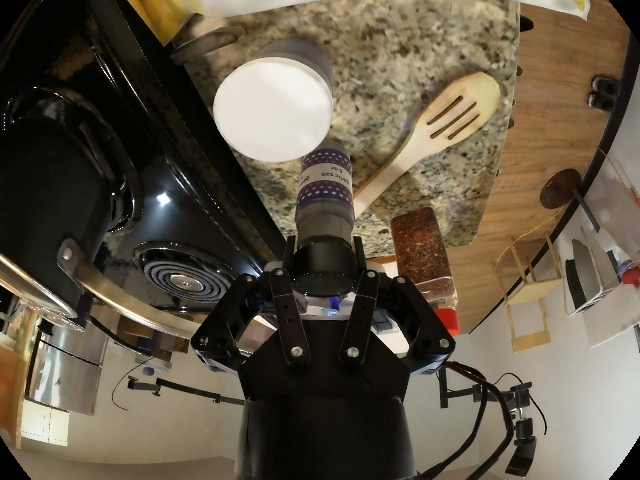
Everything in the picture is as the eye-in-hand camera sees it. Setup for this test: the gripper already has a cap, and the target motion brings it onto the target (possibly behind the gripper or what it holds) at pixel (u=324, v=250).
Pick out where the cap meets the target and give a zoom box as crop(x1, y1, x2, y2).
crop(280, 210, 400, 330)
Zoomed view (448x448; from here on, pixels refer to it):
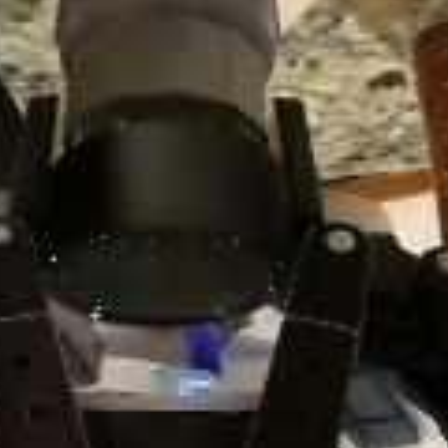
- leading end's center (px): [168, 183]
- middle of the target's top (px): [166, 152]
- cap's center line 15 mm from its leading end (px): [167, 256]
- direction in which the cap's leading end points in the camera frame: [0.03, -0.83, 0.56]
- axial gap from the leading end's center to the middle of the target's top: 5.8 mm
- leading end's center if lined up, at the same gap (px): [166, 179]
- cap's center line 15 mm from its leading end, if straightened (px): [166, 255]
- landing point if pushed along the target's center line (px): [169, 157]
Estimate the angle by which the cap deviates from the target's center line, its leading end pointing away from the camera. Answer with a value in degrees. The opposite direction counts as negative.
-2
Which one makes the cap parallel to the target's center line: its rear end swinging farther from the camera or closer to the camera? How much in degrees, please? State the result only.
2° closer
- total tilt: 2°
